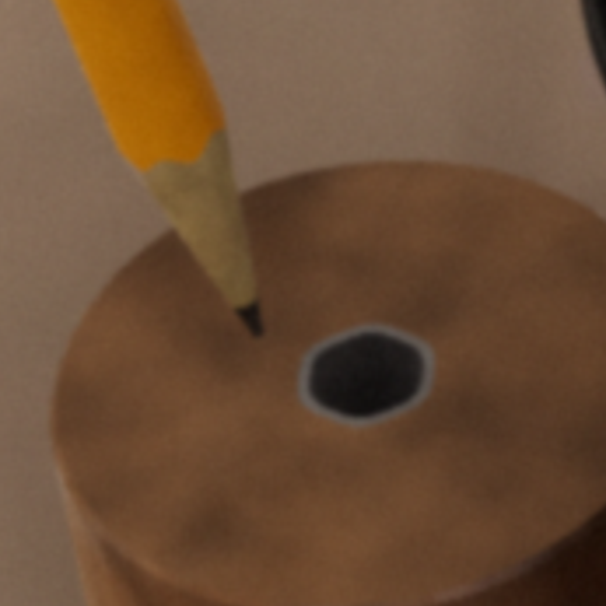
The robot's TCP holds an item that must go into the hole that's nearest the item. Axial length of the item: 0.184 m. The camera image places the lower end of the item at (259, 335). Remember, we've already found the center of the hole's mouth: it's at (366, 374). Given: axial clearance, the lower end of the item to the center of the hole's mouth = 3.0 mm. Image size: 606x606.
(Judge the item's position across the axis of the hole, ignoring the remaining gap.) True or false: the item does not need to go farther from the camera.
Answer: True
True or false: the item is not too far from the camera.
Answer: False
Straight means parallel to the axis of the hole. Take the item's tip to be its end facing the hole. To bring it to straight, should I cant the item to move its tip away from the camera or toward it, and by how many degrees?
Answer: Tip away from the camera, 5°
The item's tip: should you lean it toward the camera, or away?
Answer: away
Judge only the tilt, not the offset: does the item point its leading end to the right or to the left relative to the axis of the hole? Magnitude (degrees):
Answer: 10° right
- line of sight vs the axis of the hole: 46°
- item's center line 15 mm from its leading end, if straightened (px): (228, 172)
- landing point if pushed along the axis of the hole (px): (265, 367)
